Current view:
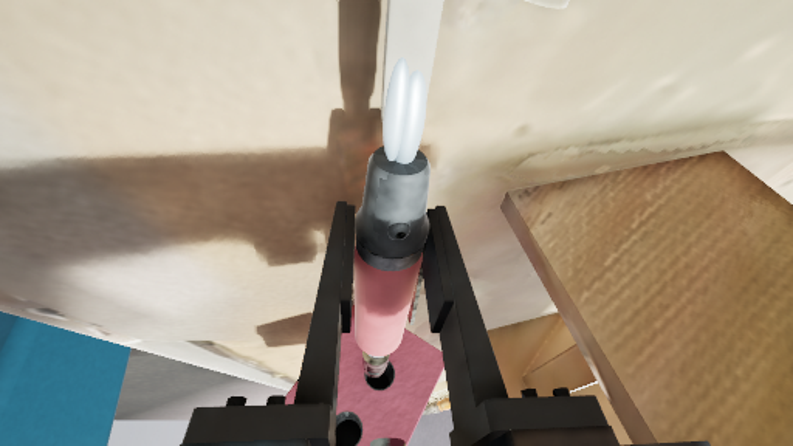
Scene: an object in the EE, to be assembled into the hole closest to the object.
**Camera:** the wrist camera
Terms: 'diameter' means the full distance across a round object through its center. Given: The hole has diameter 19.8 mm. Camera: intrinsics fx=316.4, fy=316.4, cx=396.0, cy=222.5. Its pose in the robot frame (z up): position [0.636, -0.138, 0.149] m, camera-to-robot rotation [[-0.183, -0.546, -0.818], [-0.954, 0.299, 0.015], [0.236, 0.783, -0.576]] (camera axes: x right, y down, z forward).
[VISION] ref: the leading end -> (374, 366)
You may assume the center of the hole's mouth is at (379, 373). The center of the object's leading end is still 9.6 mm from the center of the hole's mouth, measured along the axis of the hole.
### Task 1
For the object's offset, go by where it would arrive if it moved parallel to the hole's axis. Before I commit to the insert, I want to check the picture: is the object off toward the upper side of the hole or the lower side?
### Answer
It's off toward the upper side in the picture.
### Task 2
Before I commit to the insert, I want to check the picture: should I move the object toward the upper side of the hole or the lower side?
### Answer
Move it toward the lower side in the picture.
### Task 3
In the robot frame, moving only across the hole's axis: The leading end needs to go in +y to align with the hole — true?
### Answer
no
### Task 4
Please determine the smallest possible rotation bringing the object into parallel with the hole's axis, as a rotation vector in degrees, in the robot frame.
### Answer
[-2, -7, 2]
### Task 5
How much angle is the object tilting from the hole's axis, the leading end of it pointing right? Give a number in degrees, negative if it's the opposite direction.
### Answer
0
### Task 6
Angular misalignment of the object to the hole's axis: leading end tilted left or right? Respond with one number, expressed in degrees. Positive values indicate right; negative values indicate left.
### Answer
0
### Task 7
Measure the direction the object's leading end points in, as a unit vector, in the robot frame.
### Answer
[-0.94, 0.31, 0.12]
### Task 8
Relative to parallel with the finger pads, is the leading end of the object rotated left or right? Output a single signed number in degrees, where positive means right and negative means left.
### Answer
1
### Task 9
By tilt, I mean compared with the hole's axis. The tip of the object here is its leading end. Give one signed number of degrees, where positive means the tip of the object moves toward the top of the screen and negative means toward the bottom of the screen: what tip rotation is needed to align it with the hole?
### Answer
7
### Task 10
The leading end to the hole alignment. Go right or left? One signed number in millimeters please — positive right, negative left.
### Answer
4.2
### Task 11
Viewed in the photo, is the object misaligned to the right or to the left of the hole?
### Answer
Left
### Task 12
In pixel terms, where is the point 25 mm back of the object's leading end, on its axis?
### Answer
(376, 351)
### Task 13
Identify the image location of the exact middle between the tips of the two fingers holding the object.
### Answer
(389, 225)
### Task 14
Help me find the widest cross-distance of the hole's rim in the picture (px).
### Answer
31
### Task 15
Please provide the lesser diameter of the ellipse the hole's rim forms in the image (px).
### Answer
28
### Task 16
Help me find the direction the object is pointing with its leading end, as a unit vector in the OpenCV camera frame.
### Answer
[-0.10, 0.70, 0.70]
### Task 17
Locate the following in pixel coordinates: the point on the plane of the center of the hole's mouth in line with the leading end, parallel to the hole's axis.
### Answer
(373, 369)
